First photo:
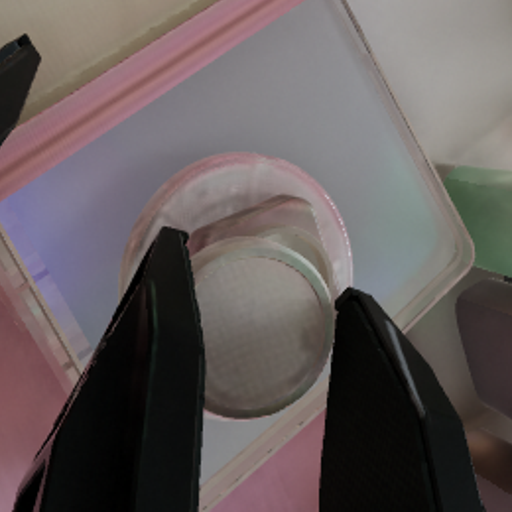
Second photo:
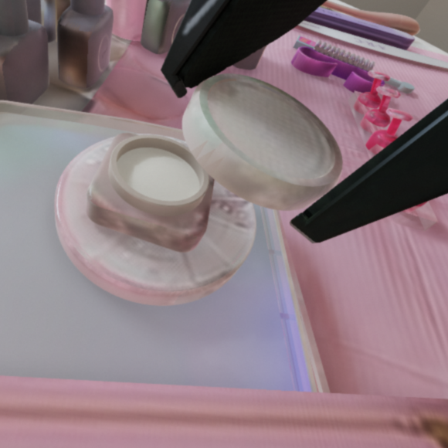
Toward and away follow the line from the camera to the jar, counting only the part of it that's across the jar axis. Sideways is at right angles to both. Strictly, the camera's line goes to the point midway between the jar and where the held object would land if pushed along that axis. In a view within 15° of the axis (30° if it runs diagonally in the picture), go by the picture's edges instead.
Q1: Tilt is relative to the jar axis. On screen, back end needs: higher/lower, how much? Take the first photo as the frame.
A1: Higher, 4.6°

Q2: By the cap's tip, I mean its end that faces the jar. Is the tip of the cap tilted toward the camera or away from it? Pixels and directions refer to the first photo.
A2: away

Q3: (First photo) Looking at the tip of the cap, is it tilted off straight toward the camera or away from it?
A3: Away

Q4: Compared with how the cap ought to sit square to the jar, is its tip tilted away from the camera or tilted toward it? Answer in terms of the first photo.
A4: Away from the camera

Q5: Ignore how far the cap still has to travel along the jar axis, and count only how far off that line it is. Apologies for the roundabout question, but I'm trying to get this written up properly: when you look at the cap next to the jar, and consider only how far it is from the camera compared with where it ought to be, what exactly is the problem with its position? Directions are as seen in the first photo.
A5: It's too close to the camera

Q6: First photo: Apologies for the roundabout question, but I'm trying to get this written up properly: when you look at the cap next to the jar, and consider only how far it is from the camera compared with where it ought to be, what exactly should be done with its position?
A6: Move it farther from the camera

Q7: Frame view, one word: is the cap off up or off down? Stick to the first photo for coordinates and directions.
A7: down
